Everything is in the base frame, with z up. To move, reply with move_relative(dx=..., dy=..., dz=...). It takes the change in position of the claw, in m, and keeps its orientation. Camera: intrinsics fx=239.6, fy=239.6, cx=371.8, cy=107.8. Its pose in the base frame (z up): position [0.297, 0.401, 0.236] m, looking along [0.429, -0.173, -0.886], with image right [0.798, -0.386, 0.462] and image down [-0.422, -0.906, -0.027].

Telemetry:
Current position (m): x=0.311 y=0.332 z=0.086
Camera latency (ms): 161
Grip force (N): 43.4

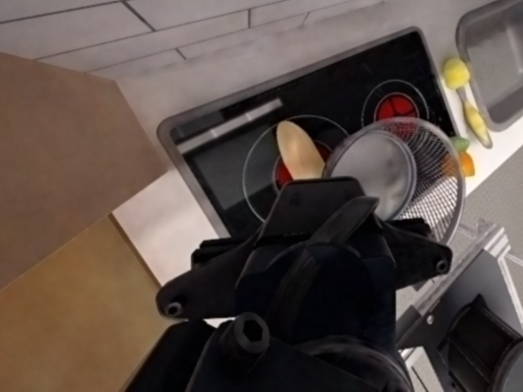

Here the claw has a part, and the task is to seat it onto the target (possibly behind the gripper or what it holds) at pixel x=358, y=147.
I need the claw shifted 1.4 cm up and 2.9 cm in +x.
move_relative(dx=0.029, dy=0.000, dz=0.014)
